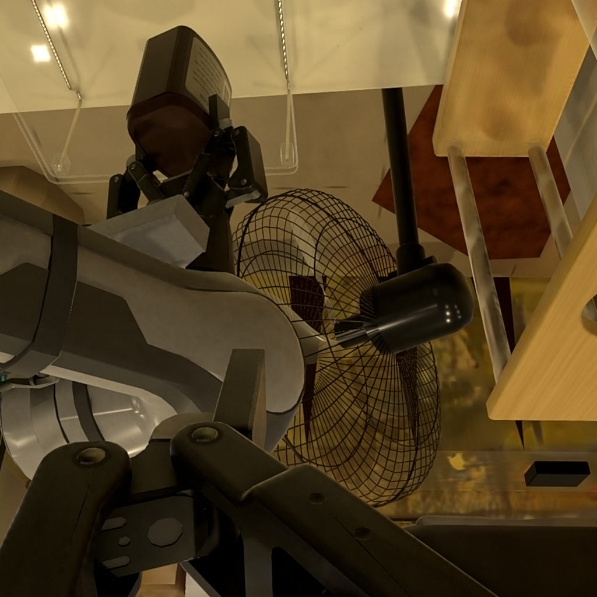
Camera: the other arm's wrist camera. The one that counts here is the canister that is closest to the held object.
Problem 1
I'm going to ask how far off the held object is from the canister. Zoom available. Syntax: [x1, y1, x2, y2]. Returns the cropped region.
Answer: [90, 20, 320, 250]
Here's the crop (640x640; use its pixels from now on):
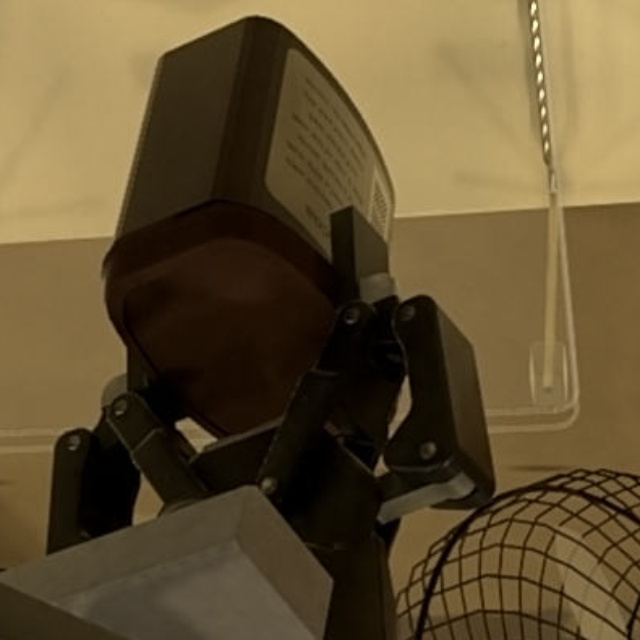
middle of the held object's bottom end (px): [258, 331]
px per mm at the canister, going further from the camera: 2.3
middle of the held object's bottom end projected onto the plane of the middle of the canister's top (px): [267, 280]

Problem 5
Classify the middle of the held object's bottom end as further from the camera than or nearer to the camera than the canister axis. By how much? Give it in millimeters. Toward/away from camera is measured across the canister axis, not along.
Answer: nearer, 19.9 mm
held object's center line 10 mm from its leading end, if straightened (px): [254, 353]
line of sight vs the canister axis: 42 degrees
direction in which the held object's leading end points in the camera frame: [-0.05, -0.86, 0.50]

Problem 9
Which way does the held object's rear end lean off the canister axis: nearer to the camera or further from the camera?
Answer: further

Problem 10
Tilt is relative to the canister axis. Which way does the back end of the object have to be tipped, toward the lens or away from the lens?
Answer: Toward the lens
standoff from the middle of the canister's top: 23.8 mm
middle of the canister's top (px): [247, 324]

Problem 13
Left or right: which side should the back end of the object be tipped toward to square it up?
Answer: Left
